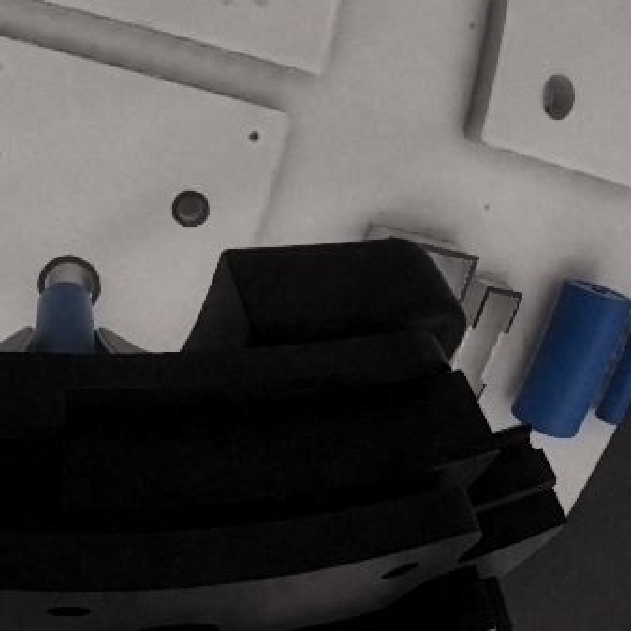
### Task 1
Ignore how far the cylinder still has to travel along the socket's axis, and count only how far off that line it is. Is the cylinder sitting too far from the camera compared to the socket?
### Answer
No
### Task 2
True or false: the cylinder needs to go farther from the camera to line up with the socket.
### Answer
True
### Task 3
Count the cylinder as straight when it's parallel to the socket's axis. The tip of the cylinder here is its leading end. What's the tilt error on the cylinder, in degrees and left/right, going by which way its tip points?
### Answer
7° left
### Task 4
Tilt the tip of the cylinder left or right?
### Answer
Right
